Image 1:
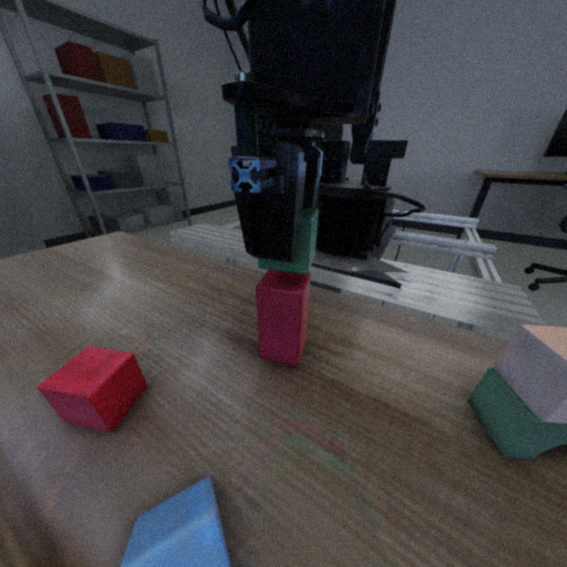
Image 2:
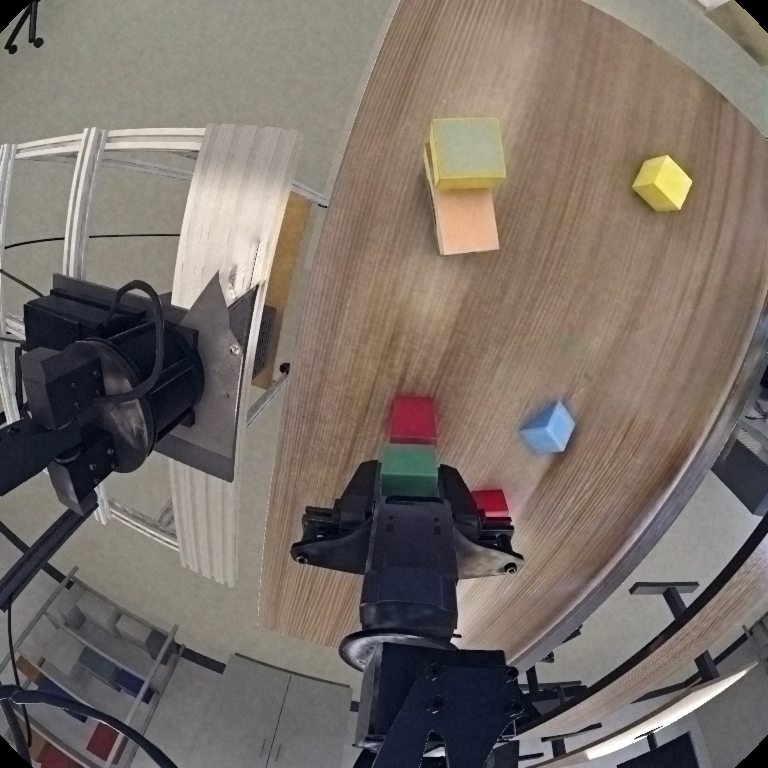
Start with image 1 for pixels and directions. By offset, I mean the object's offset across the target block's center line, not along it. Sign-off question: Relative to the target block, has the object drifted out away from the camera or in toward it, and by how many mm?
Out away from the camera, 1.5 mm
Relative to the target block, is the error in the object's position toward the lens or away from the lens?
Away from the lens
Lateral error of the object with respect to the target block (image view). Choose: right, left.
Right
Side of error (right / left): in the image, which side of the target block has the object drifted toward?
Right
